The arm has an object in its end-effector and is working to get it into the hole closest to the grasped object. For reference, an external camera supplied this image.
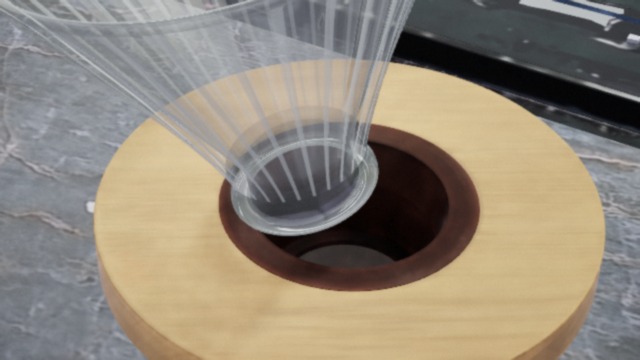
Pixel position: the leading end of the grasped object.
(305, 184)
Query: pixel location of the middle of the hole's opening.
(349, 199)
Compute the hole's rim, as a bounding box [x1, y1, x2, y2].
[251, 140, 447, 266]
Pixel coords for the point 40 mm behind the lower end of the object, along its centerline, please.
(262, 41)
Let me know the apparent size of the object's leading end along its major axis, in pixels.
150 px
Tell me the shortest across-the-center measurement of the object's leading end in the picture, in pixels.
97 px
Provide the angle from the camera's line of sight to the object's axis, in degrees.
50°
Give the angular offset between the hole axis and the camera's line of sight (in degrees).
50°
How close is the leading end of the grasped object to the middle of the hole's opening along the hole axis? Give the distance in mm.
12.9 mm
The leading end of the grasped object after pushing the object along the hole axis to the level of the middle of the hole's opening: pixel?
(304, 228)
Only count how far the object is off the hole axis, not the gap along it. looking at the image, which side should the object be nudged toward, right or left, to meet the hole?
right
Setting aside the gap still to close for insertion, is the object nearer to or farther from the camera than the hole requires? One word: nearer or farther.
nearer
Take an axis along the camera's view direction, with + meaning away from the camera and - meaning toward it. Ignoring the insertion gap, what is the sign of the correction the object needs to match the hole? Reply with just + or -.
+
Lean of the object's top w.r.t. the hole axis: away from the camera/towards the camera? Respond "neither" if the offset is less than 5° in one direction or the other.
neither
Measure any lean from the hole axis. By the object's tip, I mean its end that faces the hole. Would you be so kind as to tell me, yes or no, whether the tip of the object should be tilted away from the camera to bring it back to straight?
No
